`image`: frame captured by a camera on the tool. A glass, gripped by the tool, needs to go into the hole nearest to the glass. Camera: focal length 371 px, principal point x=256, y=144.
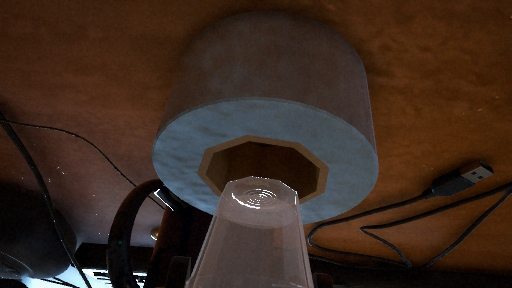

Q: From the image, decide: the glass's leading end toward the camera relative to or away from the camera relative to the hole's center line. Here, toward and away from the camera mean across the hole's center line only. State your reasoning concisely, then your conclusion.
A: Leading end at x=259, y=195, hole at x=262, y=177
Gap along the axis ≈ 1.8 mm
Pushed straight in, it lands at x=260, y=191
Its miss has a component of 14.7 px away from the camera
Scale that way ≈ 1.24 px/mm
Offset = 14.7 / 1.24 = 11.9 mm
Answer: away

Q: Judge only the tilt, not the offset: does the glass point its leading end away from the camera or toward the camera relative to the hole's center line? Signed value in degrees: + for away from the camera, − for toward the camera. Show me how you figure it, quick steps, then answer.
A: Leading end at x=259, y=195
30 mm back along its center line: x=253, y=264
If it were straight, that would be at x=253, y=263
The difference has a component of 1.0 px away from the camera
At about 0.93 px/mm, that's 1.0 / 0.93 = 1.1 mm
Its tail end leans asin(1.1 / 30) = 2° that way, so its leading end points toward the camera
Answer: -2

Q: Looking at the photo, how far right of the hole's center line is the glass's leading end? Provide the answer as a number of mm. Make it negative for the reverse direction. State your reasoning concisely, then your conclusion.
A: Leading end at x=259, y=195, hole at x=262, y=177
Gap along the axis ≈ 1.8 mm
Pushed straight in, it lands at x=260, y=191
Its miss has a component of 1.2 px left
Scale that way ≈ 2.35 px/mm
Offset = 1.2 / 2.35 = 0.5 mm
Answer: -0.5

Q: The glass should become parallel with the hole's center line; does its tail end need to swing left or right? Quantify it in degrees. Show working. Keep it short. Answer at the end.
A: Leading end at x=259, y=195
30 mm back along its center line: x=253, y=264
If it were straight, that would be at x=253, y=263
The difference has a component of 0.5 px right
At about 2.58 px/mm, that's 0.5 / 2.58 = 0.2 mm
Its tail end leans asin(0.2 / 30) = 0° that way
Answer: 0°

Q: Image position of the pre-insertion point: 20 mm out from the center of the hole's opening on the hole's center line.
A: x=258, y=221

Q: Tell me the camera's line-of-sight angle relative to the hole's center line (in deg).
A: 57

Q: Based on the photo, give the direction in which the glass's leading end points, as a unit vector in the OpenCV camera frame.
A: [0.09, -0.81, 0.58]

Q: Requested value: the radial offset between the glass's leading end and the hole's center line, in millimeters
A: 11.9
